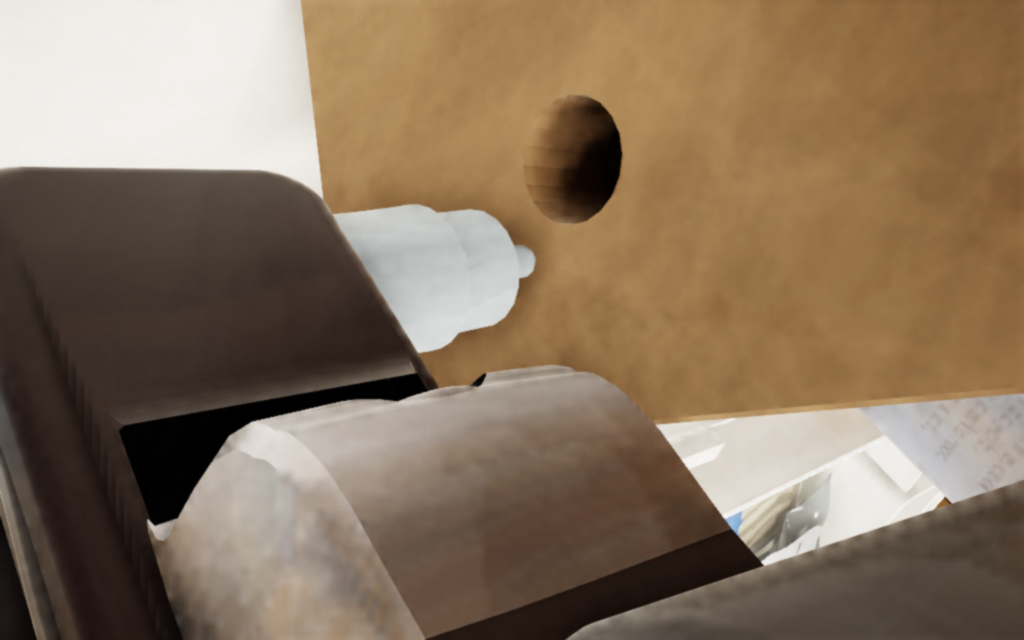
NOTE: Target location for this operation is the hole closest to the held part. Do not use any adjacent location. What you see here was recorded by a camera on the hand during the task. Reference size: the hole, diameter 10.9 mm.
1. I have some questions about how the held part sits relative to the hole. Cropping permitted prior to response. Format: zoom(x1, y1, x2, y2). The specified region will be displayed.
zoom(250, 20, 760, 530)
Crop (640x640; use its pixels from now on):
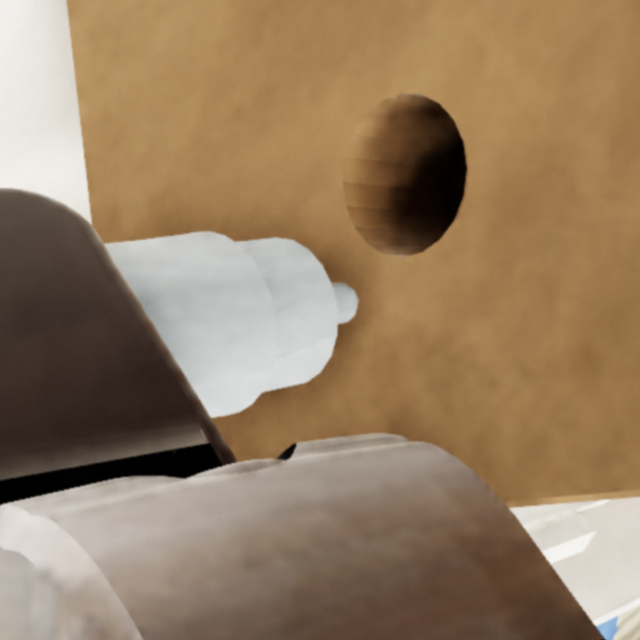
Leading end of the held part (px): (351, 300)
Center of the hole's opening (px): (402, 175)
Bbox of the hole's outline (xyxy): [343, 93, 466, 257]
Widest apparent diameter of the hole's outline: 164 px
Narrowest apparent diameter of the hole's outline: 122 px
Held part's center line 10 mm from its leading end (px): (245, 318)
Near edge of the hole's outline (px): (466, 176)
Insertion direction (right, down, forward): [0.69, -0.04, 0.72]
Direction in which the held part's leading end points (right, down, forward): [0.68, -0.15, 0.72]
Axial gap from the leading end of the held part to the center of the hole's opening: 2.2 mm
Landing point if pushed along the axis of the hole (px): (373, 300)

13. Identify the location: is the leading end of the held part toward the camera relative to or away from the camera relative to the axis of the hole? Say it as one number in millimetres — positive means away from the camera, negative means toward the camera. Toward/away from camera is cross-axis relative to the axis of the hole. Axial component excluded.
2.0

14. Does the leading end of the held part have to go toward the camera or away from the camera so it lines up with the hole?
Toward

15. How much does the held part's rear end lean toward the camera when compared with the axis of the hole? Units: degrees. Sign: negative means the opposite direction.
1

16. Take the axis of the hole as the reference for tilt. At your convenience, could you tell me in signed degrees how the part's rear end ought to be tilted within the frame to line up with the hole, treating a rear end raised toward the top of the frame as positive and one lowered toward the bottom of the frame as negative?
+6°
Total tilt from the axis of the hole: 6°
